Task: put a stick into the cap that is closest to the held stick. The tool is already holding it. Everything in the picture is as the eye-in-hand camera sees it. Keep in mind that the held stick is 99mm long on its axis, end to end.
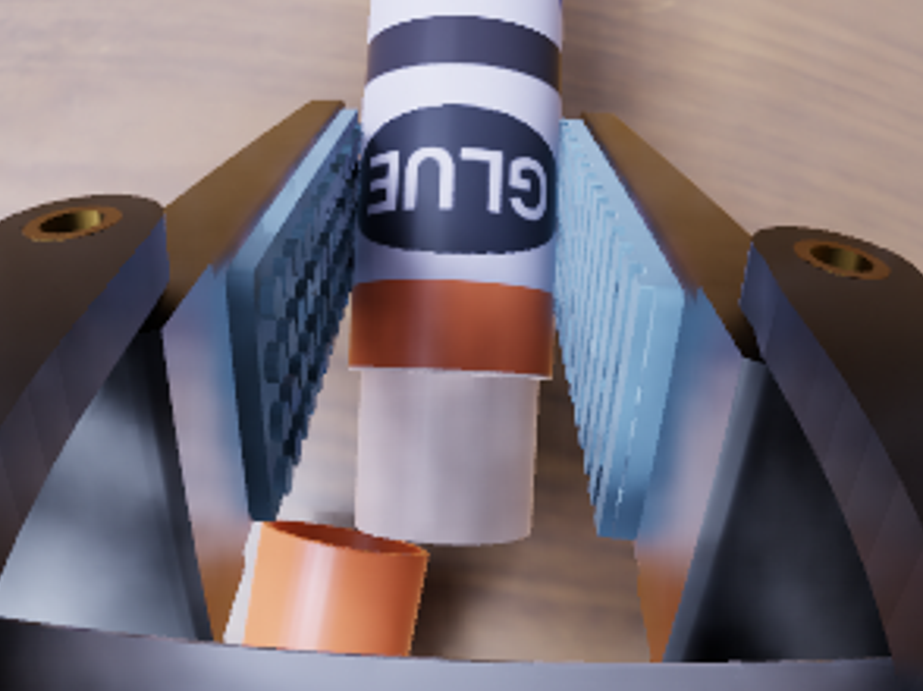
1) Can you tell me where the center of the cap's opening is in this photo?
(345, 537)
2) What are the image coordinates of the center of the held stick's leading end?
(442, 528)
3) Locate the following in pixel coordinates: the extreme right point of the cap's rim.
(420, 551)
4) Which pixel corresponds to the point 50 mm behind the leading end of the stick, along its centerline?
(460, 147)
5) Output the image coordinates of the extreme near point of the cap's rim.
(339, 546)
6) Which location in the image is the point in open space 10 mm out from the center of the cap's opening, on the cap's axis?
(357, 473)
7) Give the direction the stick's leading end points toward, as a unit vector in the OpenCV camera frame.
[-0.05, 1.00, 0.05]
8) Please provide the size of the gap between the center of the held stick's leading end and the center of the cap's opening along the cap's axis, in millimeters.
5.8 mm
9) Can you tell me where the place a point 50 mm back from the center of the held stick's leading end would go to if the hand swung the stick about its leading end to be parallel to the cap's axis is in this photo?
(511, 163)
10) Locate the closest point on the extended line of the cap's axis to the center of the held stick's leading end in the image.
(352, 500)
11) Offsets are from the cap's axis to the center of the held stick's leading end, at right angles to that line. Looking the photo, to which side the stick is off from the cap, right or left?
Right
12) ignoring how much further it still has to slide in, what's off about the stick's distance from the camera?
it's too close
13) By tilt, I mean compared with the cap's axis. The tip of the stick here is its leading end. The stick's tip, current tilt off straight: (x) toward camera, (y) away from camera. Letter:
y
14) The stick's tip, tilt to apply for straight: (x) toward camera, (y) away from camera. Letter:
x
